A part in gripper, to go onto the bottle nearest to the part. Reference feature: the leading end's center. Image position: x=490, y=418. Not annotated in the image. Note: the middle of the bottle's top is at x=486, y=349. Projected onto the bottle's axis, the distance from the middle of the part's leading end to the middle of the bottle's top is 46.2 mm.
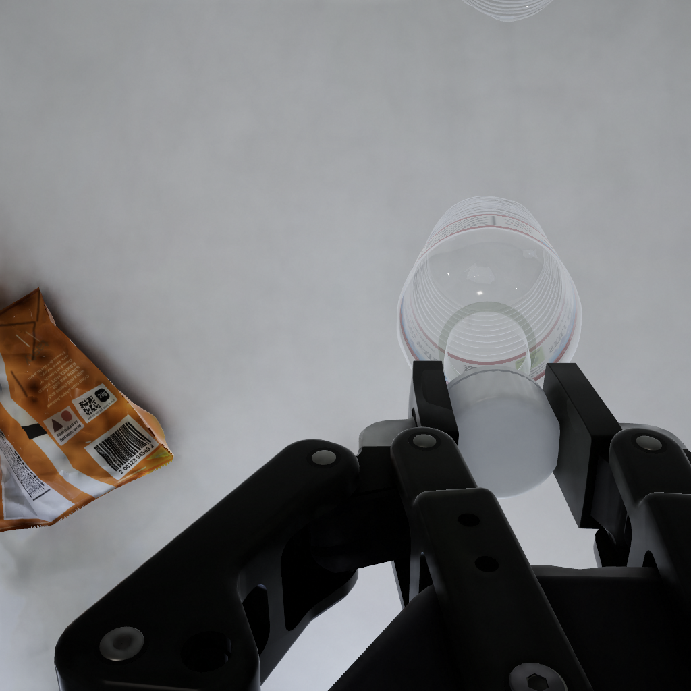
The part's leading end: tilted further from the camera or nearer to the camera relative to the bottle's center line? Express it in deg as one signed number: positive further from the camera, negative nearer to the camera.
-5
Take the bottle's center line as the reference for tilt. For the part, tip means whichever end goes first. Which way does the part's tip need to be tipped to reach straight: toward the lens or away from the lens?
Away from the lens, by 5°.
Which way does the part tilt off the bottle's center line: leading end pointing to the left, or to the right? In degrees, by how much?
left, 9°
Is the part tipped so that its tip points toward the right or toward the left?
Its tip points toward the left.
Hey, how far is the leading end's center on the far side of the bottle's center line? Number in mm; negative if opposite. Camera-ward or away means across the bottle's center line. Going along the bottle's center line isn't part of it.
3
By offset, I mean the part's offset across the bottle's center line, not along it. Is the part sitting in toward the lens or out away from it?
out
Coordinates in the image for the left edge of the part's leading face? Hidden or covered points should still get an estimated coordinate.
x=431, y=422
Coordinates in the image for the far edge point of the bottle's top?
x=487, y=395
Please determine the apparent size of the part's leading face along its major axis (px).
118 px
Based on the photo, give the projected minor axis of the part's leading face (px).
101 px
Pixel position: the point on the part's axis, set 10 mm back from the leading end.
x=497, y=438
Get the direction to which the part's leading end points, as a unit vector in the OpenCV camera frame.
[0.03, -0.37, 0.93]
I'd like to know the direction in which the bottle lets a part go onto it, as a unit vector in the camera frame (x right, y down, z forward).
[0.19, -0.29, 0.94]
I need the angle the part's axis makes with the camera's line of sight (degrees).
29°
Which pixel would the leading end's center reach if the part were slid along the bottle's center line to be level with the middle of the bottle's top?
x=488, y=359
